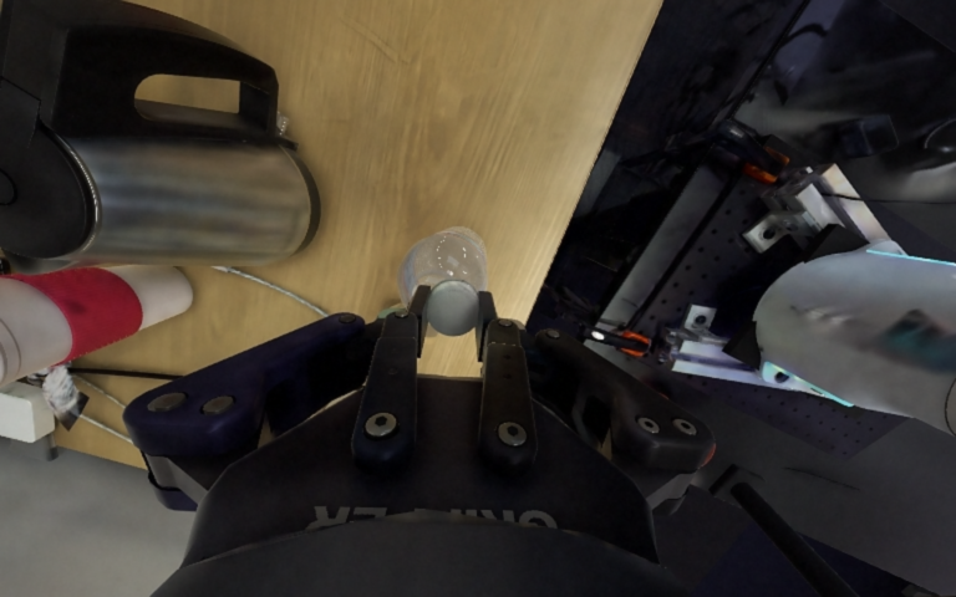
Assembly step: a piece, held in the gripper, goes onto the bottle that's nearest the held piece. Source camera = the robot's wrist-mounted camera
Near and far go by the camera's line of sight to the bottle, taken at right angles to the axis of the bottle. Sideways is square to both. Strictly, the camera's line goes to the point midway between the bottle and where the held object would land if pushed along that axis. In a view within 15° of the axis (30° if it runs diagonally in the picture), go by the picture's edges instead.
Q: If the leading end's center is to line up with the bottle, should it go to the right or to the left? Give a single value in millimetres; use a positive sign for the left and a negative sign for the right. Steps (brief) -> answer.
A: Leading end at (453, 304), bottle at (431, 299)
Gap along the axis ≈ 6.3 mm
Pushed straight on, it lands at (454, 300)
Its miss has a component of 21.8 px to the right
Scale that way ≈ 1.79 px/mm
Offset = 21.8 / 1.79 = 12.2 mm
Answer: 12.2
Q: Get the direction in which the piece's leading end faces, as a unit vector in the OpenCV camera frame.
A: [-0.07, -0.31, 0.95]
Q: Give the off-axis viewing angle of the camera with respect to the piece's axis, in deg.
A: 19
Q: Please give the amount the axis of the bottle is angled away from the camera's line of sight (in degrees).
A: 20
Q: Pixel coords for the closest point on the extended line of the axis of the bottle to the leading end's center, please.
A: (429, 303)
